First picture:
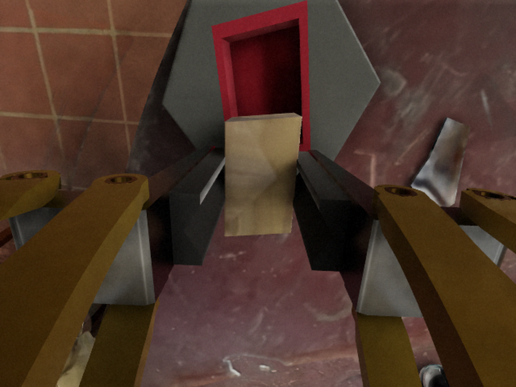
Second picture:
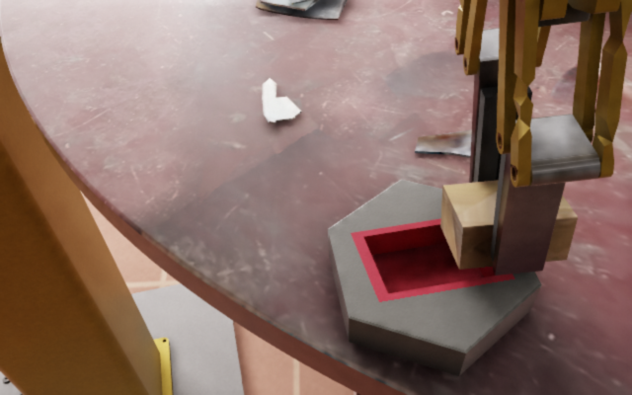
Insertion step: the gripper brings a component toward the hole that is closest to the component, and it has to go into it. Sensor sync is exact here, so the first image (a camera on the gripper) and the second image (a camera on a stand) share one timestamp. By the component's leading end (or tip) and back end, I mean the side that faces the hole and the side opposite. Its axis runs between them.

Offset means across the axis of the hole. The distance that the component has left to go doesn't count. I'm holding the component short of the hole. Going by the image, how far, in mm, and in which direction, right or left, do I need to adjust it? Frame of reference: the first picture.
1 mm, right
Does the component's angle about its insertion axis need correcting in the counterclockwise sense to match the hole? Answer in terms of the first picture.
Yes.
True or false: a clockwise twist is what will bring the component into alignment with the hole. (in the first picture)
False
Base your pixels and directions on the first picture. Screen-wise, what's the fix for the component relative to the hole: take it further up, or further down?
Take it further up on the screen.
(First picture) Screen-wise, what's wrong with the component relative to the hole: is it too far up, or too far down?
It's too far down on the screen.
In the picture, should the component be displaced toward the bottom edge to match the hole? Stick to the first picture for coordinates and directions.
No
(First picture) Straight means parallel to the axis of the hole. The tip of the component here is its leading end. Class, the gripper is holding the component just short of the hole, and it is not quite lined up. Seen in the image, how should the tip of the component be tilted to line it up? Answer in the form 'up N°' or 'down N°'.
up 3.2°
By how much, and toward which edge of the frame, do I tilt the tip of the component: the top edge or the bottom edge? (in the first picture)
3.2° toward the top edge
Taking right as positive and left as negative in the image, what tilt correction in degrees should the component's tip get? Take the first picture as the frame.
6.5°
